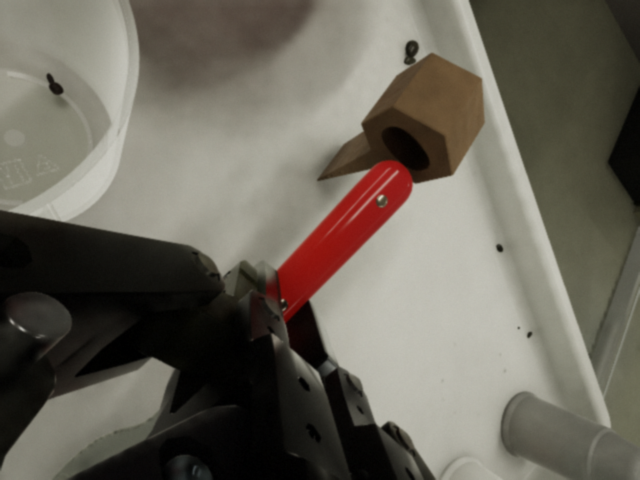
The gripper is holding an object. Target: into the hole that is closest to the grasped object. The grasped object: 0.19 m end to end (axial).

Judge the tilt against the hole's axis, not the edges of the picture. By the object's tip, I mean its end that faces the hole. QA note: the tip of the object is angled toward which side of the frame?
Right
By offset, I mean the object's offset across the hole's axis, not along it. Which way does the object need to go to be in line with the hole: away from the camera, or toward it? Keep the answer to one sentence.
It needs to go toward the camera.
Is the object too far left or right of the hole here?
right
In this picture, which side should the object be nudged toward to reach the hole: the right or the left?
It should be nudged toward the left.
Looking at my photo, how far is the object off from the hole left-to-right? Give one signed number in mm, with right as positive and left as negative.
+4 mm
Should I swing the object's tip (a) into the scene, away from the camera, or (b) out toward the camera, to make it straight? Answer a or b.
a
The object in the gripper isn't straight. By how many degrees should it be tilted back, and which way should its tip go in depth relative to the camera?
9°, tip away from the camera
